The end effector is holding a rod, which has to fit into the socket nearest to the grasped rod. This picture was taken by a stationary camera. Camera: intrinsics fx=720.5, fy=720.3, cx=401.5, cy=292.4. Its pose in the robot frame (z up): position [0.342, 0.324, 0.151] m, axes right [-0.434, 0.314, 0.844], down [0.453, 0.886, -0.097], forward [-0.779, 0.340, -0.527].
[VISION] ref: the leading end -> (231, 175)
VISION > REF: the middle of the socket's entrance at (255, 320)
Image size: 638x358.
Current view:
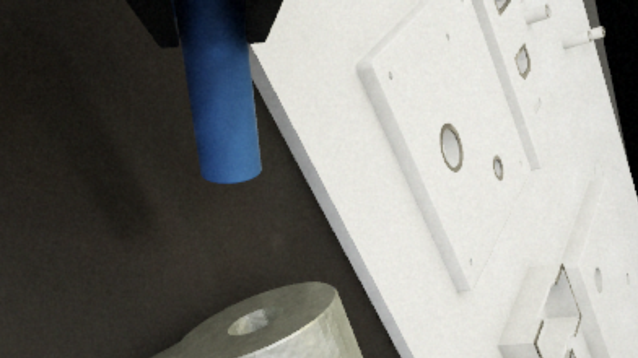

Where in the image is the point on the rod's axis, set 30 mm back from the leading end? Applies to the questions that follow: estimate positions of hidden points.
(215, 49)
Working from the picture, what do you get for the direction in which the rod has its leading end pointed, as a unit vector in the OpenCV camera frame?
[0.00, 0.85, 0.53]
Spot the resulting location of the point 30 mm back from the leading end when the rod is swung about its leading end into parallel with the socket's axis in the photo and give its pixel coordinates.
(180, 52)
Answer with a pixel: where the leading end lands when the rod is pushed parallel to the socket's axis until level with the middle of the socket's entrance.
(287, 307)
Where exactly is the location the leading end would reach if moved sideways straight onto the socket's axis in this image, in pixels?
(197, 188)
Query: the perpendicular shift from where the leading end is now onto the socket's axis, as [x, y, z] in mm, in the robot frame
[5.8, 0.0, -6.6]
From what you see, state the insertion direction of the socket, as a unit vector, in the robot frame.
[0.00, 1.00, 0.00]
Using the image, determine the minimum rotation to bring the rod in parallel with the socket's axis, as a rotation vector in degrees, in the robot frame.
[21, 0, -2]
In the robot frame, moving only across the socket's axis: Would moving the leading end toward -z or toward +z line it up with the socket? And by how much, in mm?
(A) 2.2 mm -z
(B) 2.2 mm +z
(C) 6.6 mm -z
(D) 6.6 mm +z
C
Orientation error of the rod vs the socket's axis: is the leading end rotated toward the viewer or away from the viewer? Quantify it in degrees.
away, 16.7 degrees
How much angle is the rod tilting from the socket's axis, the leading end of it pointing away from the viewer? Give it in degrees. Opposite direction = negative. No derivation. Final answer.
16.7
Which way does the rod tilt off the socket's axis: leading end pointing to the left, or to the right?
left
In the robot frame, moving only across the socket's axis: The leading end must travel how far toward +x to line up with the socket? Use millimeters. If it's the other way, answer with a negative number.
5.8
